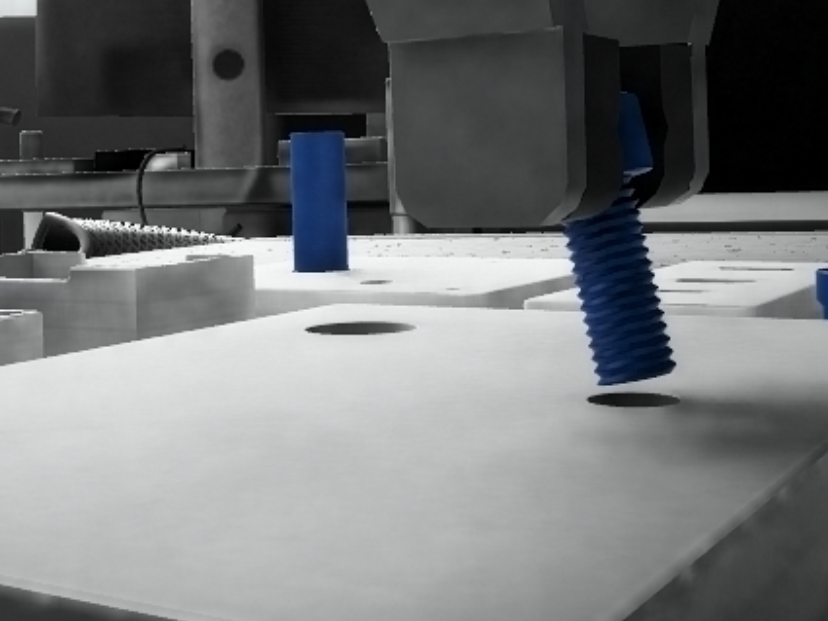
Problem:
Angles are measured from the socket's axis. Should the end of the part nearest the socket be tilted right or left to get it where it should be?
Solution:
left
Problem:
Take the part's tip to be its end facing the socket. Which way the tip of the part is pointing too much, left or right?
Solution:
It points too much to the right.
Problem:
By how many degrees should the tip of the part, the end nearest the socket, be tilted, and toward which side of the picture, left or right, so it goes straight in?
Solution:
11° to the left
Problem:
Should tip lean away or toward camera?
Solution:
away
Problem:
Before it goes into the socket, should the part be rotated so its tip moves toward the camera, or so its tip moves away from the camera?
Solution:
It should be rotated so its tip moves away from the camera.
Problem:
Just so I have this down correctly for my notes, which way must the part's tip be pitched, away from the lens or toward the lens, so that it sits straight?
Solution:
Away
